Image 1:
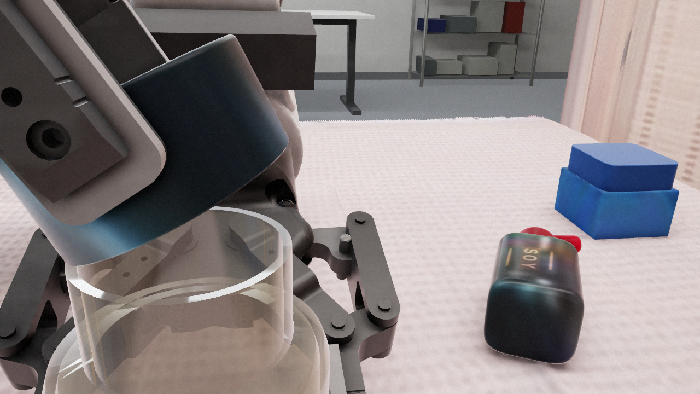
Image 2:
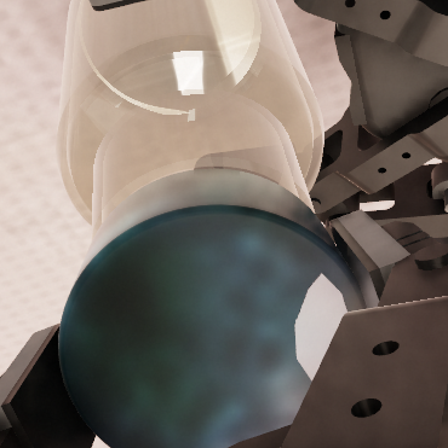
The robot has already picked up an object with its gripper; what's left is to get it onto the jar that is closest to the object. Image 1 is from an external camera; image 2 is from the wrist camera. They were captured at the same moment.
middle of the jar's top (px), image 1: [184, 246]
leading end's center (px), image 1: [181, 193]
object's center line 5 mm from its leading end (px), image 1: [171, 176]
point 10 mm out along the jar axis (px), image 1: [180, 210]
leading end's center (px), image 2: [211, 294]
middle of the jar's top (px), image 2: [205, 246]
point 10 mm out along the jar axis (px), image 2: [209, 276]
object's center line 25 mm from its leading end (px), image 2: [215, 349]
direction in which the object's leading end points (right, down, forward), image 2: [-0.01, -0.35, 0.94]
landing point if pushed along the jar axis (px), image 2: [204, 248]
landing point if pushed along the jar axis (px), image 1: [186, 247]

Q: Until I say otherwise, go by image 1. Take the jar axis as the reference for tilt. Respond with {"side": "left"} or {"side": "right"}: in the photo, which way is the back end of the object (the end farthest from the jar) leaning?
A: {"side": "left"}

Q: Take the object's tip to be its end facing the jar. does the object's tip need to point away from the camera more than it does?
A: yes
